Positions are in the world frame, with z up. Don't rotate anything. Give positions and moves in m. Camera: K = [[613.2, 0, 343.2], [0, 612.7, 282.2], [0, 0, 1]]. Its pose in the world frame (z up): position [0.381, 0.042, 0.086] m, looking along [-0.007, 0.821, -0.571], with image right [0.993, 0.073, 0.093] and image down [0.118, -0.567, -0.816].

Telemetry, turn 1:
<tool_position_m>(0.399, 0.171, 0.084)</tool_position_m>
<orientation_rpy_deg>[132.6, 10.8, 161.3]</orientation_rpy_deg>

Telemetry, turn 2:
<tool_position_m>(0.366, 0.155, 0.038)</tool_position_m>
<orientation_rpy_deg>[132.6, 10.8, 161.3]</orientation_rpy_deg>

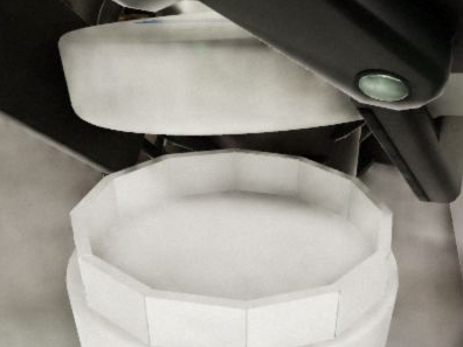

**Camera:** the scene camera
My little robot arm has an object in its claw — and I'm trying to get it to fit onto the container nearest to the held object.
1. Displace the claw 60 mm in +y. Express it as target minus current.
(0.000, 0.060, 0.000)
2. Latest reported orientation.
[132.6, 10.8, 161.3]
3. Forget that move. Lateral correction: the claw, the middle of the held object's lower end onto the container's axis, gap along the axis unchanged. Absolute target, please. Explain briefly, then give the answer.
Now at (0.366, 0.155, 0.038)
Move by (-0.002, -0.011, 0.000)
x: 0.366 - 0.002 = 0.364
y: 0.155 - 0.011 = 0.144
z: 0.038 + 0.000 = 0.038
Final answer: (0.364, 0.144, 0.038)
